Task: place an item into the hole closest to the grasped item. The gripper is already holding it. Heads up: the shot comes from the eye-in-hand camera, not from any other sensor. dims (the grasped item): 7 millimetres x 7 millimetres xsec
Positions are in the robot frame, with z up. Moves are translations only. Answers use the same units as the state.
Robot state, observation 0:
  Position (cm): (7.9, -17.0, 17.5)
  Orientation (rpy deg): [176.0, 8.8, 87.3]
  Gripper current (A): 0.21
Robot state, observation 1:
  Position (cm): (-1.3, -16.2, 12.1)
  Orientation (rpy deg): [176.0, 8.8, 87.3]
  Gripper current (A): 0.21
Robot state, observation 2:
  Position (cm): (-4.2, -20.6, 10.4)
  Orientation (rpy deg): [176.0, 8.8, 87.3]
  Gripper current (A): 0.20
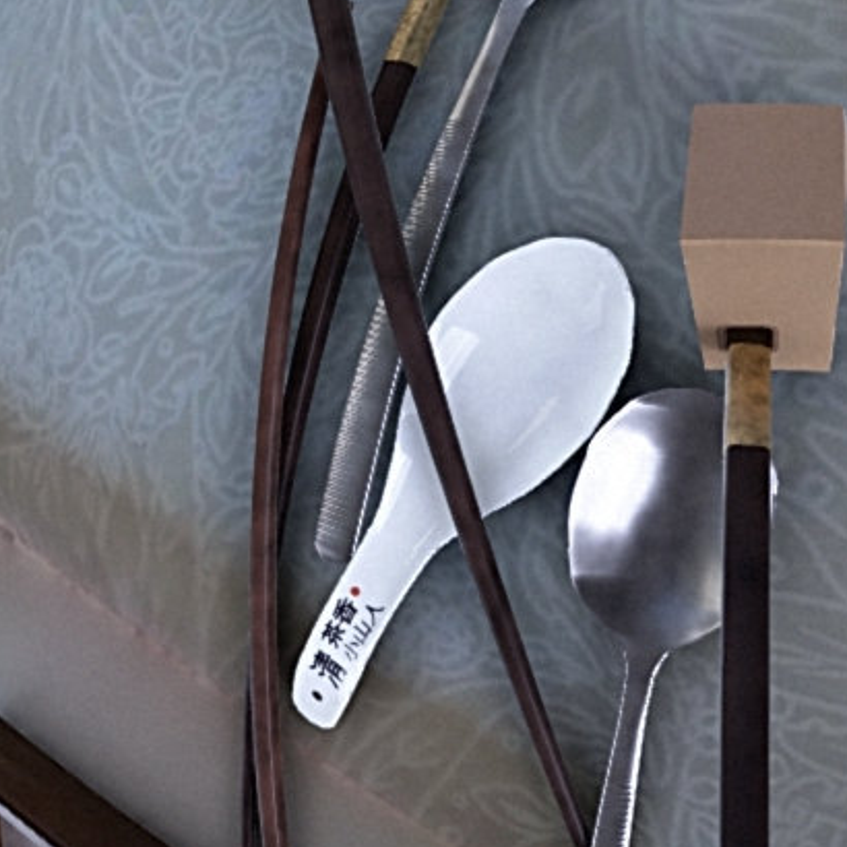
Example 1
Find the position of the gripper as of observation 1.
(-1.3, -16.2, 12.1)
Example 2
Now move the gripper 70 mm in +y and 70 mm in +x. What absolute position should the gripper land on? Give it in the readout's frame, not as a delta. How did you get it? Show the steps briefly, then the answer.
Now at (-4.2, -20.6, 10.4)
Move by (7.0, 7.0, 0.0)
x: -4.2 + 7.0 = 2.8
y: -20.6 + 7.0 = -13.6
z: 10.4 + 0.0 = 10.4
=> (2.8, -13.6, 10.4)
